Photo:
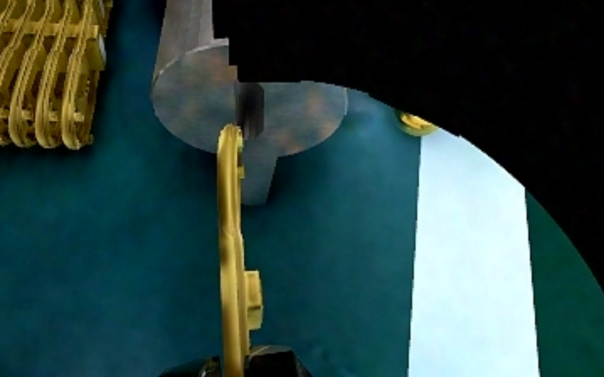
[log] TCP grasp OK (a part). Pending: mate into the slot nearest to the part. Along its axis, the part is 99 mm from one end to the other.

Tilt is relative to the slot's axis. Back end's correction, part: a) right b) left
b
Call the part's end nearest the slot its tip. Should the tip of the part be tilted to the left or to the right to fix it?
The tip should be tilted to the right.
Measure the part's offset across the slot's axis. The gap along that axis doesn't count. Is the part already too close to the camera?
Yes
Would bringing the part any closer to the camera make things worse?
Yes
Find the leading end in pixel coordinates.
[231, 136]
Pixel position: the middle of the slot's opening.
[249, 111]
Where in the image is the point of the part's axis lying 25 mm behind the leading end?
[235, 218]
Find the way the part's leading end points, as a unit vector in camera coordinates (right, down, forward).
[-0.10, -0.85, 0.52]
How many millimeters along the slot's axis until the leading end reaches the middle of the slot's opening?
15.0 mm
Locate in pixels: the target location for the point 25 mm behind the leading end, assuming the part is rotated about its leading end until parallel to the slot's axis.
[225, 218]
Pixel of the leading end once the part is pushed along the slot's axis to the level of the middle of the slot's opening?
[234, 94]
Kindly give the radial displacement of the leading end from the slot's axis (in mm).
9.7
